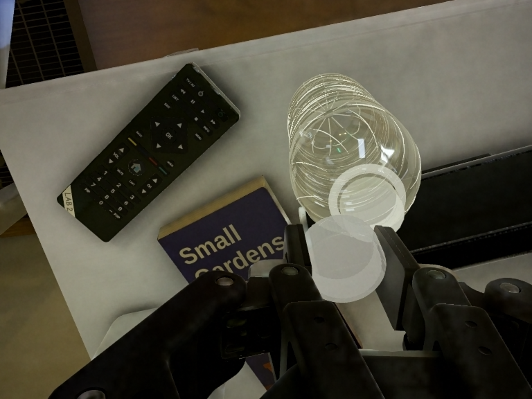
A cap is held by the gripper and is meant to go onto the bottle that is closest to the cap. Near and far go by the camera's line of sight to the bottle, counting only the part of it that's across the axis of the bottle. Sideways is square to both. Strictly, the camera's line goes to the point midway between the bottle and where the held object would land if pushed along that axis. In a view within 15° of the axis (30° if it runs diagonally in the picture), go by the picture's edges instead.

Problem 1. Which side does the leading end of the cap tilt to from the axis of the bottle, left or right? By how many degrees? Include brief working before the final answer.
Leading end at (338, 249)
10 mm back along its center line: (343, 264)
If it were straight, that would be at (342, 264)
The difference has a component of 0.8 px right
At about 2.89 px/mm, that's 0.8 / 2.89 = 0.3 mm
Its rear end leans asin(0.3 / 10) = 2° that way, so its leading end points left
Answer: 2 deg left
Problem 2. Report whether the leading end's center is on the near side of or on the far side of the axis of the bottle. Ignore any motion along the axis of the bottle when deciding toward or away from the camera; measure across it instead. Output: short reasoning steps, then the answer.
Leading end at (338, 249), bottle at (373, 215)
Gap along the axis ≈ 13.6 mm
Pushed straight on, it lands at (334, 233)
Its miss has a component of 5.3 px to the far side
Scale that way ≈ 2.27 px/mm
Offset = 5.3 / 2.27 = 2.3 mm
Answer: Far side
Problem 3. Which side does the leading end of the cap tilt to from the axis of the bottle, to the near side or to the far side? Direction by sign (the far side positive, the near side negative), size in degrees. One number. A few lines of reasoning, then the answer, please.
Leading end at (338, 249)
10 mm back along its center line: (343, 264)
If it were straight, that would be at (342, 264)
The difference has a component of 0.5 px to the far side
At about 2.49 px/mm, that's 0.5 / 2.49 = 0.2 mm
Its rear end leans asin(0.2 / 10) = 1° that way, so its leading end points to the near side
Answer: -1
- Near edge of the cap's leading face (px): (326, 216)
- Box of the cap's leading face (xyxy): [299, 214, 378, 283]
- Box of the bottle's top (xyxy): [342, 186, 404, 242]
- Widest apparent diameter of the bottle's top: 63 px
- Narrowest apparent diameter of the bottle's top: 55 px
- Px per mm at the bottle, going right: 2.6
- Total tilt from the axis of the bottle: 2 deg
